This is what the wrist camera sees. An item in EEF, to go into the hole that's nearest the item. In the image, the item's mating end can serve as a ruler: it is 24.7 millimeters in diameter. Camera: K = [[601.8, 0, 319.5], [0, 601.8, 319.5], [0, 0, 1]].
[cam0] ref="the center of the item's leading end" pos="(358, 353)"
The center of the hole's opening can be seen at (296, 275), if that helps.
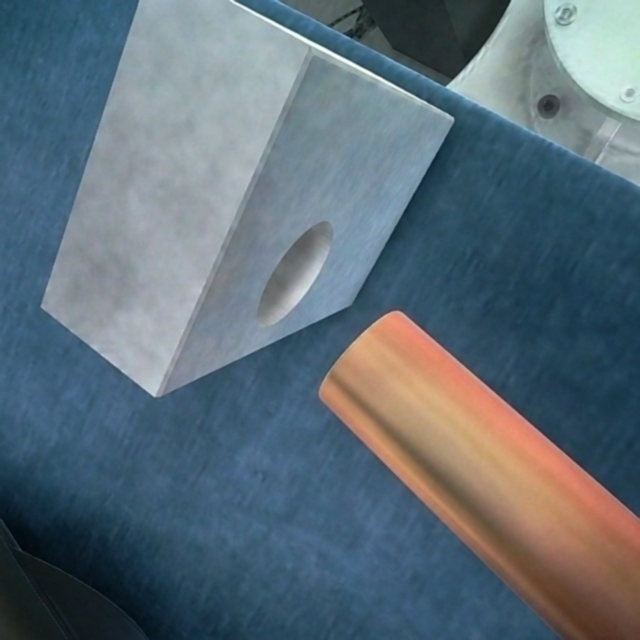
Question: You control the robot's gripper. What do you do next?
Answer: Tilt the item's rear end 8 deg up in the image and 2 deg away from the camera, pivoting on its leading end. Shift the item 6.2 mm up in the image and 3.9 mm towards the camera. Then push it straight in.
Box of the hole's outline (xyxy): [257, 221, 333, 326]
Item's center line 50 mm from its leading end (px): (556, 537)
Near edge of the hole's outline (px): (279, 261)
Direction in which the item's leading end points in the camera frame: [-0.70, -0.66, 0.28]
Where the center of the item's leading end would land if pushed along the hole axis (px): (285, 302)
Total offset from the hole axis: 7.3 mm
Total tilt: 8 deg
